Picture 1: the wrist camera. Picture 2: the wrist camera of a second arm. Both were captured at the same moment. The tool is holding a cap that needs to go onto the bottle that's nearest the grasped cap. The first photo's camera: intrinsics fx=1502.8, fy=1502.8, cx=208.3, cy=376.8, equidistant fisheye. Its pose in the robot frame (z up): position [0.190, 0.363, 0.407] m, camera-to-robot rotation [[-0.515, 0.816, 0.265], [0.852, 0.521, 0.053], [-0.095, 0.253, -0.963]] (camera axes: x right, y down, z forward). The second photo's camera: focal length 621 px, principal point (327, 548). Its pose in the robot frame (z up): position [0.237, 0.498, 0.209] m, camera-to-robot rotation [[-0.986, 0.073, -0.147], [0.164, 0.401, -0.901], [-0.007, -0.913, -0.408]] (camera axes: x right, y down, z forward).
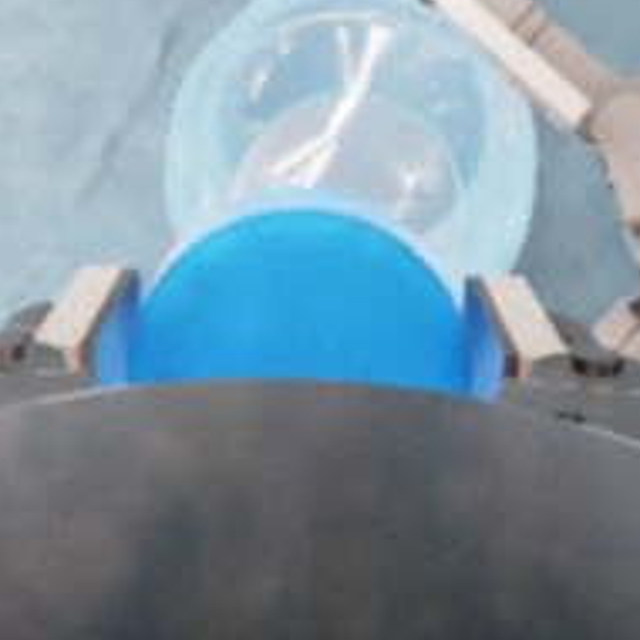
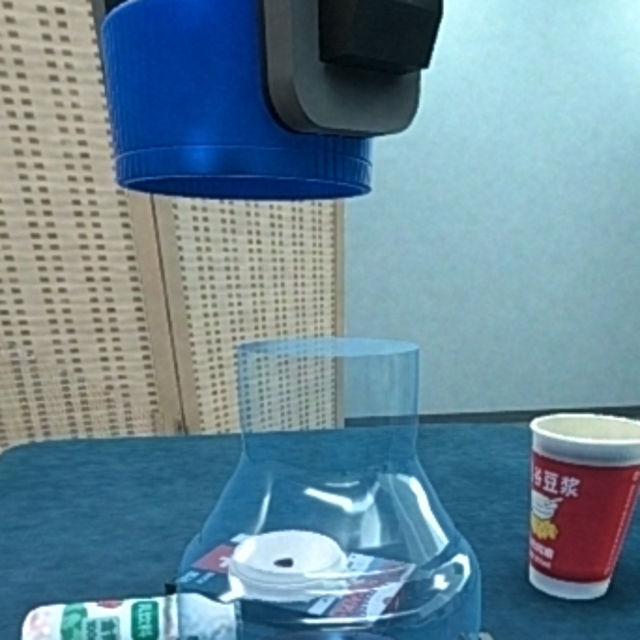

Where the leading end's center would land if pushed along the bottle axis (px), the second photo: (255, 347)
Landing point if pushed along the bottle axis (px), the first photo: (307, 305)
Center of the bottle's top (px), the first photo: (347, 219)
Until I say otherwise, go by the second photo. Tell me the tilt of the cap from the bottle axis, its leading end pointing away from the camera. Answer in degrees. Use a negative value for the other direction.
0.9
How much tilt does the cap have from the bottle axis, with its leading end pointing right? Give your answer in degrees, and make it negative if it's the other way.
-1.1
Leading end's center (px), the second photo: (247, 190)
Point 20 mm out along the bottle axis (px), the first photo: (346, 242)
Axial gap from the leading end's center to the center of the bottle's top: 24.6 mm
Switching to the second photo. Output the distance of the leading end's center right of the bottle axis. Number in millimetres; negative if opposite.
-13.3
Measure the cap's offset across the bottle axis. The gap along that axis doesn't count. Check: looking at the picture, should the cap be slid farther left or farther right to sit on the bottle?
Farther right
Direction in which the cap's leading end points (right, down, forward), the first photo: [0.07, -0.25, 0.97]
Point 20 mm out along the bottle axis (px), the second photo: (327, 223)
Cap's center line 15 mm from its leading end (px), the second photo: (243, 78)
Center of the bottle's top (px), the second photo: (328, 344)
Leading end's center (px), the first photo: (301, 345)
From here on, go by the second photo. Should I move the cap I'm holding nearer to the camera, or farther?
I should move it farther.
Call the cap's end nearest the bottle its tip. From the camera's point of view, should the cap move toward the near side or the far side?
Toward the far side.
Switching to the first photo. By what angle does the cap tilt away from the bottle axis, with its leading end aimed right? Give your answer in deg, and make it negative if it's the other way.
-1.4
